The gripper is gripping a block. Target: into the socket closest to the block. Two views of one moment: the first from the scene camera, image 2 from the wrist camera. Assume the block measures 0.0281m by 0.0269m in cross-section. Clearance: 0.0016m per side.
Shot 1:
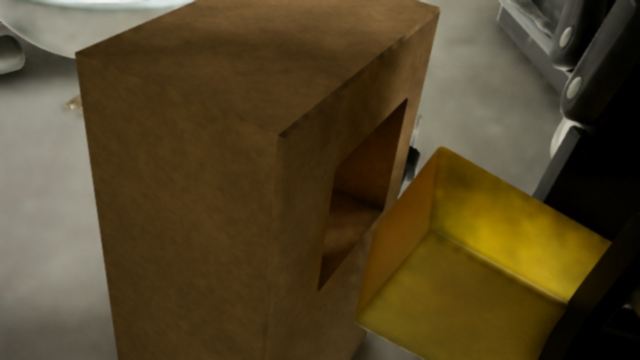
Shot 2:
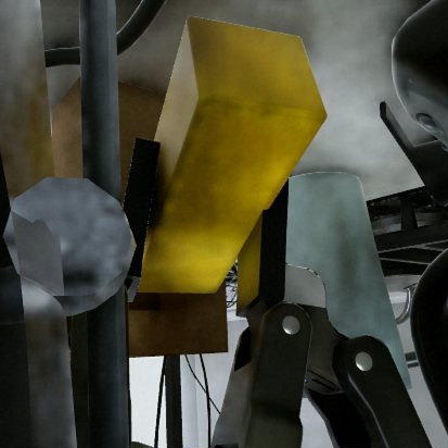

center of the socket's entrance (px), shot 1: (363, 192)
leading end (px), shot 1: (396, 230)
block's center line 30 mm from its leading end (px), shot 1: (529, 303)
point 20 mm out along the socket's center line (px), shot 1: (459, 233)
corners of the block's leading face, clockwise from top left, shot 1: (440, 141), (431, 231), (350, 324), (372, 229)
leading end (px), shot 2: (172, 258)
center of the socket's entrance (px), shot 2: (149, 267)
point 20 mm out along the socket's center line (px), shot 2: (178, 258)
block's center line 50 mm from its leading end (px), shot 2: (213, 163)
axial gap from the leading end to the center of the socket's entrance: 0.009 m
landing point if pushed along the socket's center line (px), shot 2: (159, 262)
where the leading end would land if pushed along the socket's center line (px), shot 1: (352, 211)

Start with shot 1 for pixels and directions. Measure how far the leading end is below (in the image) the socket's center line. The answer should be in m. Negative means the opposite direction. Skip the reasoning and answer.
+0.004

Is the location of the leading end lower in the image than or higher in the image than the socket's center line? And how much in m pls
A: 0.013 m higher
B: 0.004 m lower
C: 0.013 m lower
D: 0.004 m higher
B

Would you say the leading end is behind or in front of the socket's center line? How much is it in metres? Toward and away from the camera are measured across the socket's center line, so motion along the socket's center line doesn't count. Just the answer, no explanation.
in front, 0.002 m

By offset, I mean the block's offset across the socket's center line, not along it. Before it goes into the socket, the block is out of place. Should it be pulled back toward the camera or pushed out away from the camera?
Pushed out

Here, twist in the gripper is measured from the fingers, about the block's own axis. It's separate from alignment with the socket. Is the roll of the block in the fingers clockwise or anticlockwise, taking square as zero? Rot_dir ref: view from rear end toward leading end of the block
anticlockwise

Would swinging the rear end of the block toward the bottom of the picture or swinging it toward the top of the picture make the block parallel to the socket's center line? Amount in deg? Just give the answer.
up, 6°

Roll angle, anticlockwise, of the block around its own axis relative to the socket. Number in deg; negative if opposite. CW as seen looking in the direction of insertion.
-4

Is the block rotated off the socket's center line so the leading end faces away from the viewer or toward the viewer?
toward

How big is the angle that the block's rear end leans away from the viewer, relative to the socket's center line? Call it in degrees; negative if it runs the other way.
+26

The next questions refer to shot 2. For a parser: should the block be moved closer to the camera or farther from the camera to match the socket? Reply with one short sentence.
It should be moved closer to the camera.

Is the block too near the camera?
No
